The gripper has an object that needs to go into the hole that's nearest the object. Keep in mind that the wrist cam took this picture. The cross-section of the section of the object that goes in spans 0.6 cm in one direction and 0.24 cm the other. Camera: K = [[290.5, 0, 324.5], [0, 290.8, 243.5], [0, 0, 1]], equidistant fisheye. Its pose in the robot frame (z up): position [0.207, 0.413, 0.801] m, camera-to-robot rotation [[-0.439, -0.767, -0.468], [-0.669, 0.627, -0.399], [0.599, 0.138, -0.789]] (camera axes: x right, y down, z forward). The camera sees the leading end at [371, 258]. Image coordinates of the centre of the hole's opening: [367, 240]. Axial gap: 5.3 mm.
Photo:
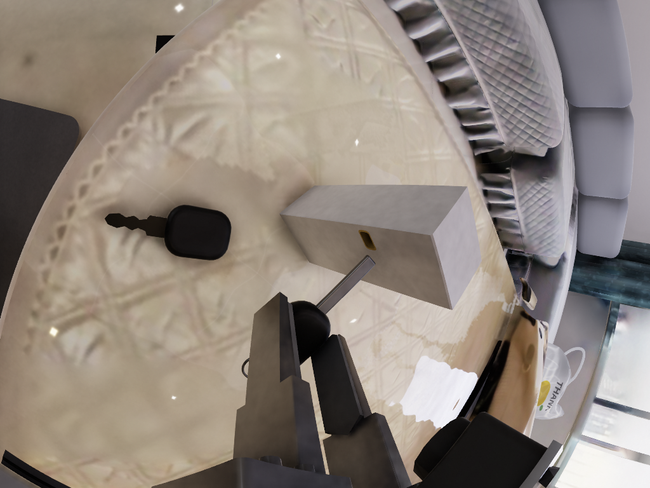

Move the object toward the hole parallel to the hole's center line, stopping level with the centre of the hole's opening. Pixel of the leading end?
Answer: [379, 250]
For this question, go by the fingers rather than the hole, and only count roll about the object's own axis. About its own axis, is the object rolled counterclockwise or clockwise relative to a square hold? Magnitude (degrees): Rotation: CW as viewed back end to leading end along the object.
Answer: Unclear from this view: somewhere between 28.0° clockwise and 5.0° counterclockwise. I'd look again from closer, or from another side.
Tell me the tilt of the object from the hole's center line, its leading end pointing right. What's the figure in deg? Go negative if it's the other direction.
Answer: 1.0
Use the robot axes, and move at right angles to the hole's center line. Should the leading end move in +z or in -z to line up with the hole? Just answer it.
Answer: -z
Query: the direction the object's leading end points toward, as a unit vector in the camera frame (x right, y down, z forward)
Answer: [0.71, -0.71, 0.03]
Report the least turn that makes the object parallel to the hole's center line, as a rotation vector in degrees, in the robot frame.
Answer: [18, 0, -13]
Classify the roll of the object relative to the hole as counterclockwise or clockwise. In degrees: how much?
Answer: Can't tell exactly from this view: somewhere between 1.0° clockwise and 32.0° counterclockwise. A closer look or another angle would help.
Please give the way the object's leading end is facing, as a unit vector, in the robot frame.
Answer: [0.22, -0.93, 0.30]
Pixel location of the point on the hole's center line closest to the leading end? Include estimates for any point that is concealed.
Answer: [359, 248]
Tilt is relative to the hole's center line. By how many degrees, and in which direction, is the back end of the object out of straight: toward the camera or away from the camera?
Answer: 21.9°, away from the camera
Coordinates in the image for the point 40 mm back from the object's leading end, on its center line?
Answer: [304, 326]
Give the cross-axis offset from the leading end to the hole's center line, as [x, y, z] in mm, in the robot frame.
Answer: [5.1, 0.0, -4.5]
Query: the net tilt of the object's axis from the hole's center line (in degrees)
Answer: 21.9°
